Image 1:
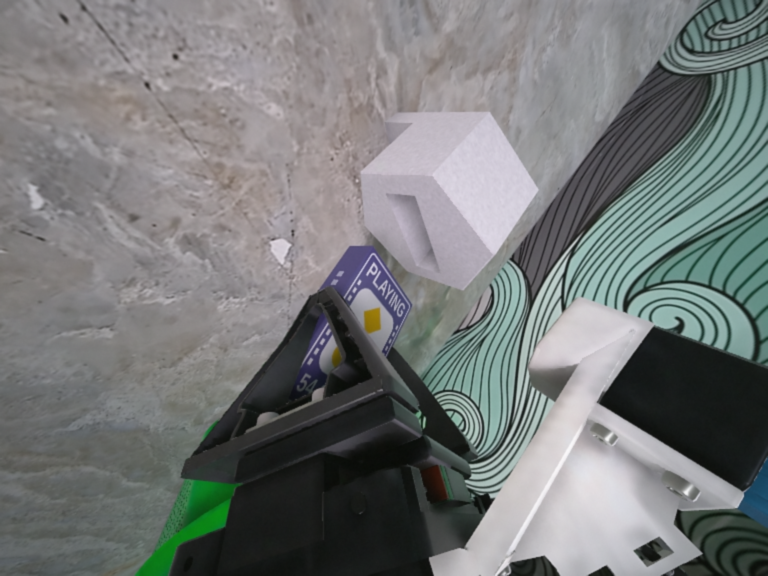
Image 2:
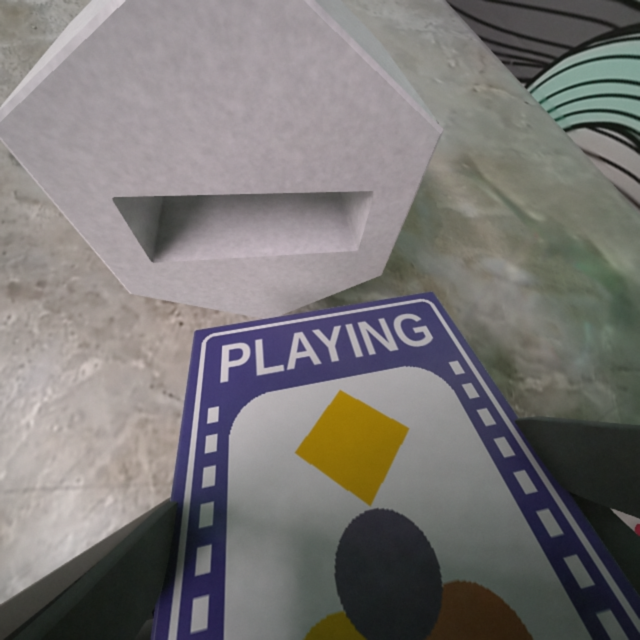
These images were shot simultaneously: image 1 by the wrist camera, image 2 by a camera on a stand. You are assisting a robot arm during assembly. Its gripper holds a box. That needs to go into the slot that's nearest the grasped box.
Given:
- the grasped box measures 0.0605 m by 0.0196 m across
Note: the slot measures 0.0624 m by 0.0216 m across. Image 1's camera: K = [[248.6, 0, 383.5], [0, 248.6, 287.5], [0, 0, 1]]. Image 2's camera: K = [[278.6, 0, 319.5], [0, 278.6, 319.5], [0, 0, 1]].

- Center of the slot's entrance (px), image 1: [415, 237]
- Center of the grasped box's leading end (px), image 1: [383, 277]
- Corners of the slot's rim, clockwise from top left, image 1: [385, 193], [415, 195], [441, 273], [416, 266]
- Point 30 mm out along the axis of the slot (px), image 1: [387, 271]
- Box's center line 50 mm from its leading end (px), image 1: [345, 343]
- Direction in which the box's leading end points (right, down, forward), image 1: [0.44, -0.79, 0.43]
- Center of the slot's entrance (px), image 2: [257, 228]
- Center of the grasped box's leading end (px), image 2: [319, 333]
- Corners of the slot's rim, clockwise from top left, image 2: [110, 197], [375, 190], [358, 250], [151, 262]
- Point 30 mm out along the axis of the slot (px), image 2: [263, 323]
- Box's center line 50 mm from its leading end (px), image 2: [379, 577]
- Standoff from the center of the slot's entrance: 27.5 mm
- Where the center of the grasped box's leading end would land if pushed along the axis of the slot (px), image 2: [306, 257]
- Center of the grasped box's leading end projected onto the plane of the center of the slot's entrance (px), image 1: [407, 249]
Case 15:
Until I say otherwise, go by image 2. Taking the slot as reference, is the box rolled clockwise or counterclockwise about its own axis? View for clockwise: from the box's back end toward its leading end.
Counterclockwise
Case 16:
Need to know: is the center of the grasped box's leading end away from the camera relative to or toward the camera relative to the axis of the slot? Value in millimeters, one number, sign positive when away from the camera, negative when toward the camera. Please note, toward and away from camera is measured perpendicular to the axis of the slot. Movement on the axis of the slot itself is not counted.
13.6
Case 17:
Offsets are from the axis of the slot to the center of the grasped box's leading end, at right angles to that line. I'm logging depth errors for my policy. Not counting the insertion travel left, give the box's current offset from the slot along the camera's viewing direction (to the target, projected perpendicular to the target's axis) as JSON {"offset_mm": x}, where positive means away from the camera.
{"offset_mm": 13.6}
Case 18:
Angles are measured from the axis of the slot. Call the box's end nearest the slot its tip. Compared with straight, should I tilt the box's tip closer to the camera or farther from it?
Closer to the camera.
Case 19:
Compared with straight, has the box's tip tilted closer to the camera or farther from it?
Farther from the camera.
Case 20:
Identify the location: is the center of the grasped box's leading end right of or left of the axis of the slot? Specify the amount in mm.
Right, 13.2 mm
